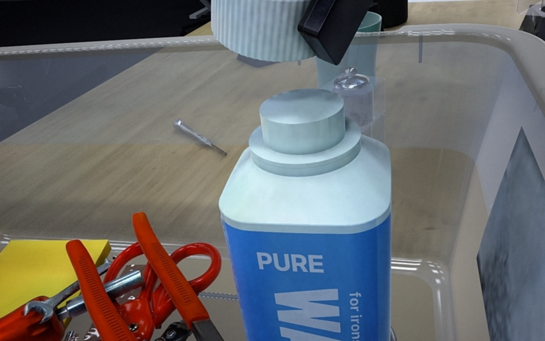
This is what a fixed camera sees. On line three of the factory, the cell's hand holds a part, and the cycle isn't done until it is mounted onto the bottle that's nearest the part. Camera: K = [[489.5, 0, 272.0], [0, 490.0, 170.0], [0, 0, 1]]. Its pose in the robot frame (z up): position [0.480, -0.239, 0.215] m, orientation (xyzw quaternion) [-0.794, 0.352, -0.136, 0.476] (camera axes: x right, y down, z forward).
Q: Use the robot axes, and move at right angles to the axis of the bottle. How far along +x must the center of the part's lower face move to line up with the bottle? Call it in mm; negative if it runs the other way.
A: -3.7
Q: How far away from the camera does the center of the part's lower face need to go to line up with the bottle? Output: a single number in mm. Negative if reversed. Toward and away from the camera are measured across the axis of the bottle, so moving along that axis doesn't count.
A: -12.3
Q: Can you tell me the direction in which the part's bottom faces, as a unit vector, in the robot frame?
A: [0.03, 0.31, -0.95]
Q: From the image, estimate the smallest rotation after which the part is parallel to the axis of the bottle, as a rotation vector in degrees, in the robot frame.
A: [-18, 2, 0]
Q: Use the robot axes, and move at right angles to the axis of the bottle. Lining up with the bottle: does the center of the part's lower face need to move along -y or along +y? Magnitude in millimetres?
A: -y, 13.4 mm
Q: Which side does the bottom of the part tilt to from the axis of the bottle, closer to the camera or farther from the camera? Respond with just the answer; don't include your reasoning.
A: farther
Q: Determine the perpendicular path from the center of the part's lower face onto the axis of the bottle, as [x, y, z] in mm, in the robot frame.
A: [-3.7, -13.4, 0.0]
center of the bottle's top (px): (301, 104)
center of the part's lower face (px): (273, 28)
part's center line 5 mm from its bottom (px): (274, 14)
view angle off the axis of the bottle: 66 deg
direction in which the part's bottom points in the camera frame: [-0.08, 0.71, 0.70]
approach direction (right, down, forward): [0.12, 0.85, 0.51]
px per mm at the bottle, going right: 3.0
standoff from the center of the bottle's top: 22.7 mm
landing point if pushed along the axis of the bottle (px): (280, 93)
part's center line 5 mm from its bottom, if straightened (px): (271, 13)
